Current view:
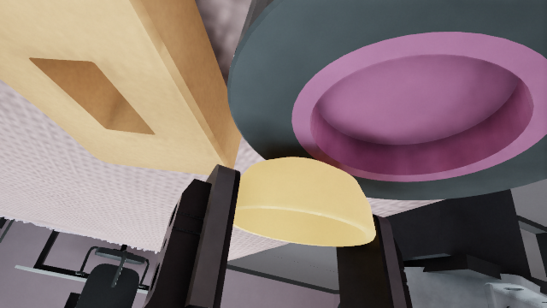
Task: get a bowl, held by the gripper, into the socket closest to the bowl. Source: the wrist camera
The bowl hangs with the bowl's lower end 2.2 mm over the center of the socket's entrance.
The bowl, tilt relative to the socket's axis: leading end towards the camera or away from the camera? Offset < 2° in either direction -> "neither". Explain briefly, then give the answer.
If it were straight, the bowl would be seen about 64° from end-on
It's seen about 67° from end-on
Its back end leans 67 - 64 = 3° away from the camera, so its leading end points towards the camera
Answer: Towards

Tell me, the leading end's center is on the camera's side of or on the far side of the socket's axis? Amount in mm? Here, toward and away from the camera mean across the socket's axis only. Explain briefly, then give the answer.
Leading end at (302, 173), socket at (406, 131)
Gap along the axis ≈ 2.2 mm
Pushed straight in, it lands at (302, 168)
Its miss has a component of 41.0 px away from the camera
Scale that way ≈ 1.66 px/mm
Offset = 41.0 / 1.66 = 24.7 mm
Answer: 24.7 mm to the far side

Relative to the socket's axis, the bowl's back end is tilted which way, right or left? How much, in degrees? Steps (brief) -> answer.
Leading end at (302, 173)
10 mm back along its center line: (298, 200)
If it were straight, that would be at (298, 200)
The difference has a component of 0.1 px left
At about 2.95 px/mm, that's 0.1 / 2.95 = 0.0 mm
Its back end leans asin(0.0 / 10) = 0° that way
Answer: 0°
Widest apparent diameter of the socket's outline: 225 px
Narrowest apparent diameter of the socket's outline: 119 px
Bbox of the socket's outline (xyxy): [310, 54, 532, 175]
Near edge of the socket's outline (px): (433, 53)
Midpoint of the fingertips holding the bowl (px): (295, 215)
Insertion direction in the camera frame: [0.16, -0.86, 0.48]
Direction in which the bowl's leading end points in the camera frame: [0.16, -0.89, 0.43]
